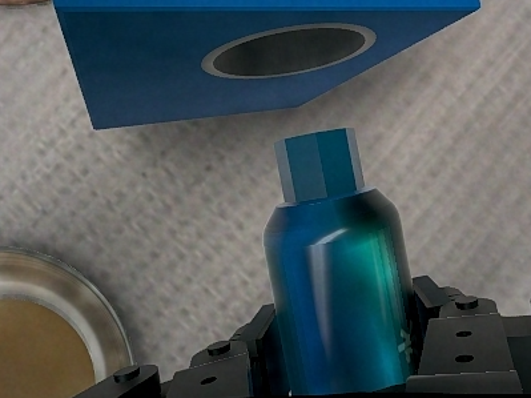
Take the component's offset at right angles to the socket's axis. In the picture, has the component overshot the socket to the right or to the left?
It has overshot to the right.
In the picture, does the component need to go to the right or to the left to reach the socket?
It needs to go to the left.
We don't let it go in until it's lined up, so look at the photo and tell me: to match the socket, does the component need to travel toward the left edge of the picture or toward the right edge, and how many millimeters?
Toward the left edge, 2.4 mm
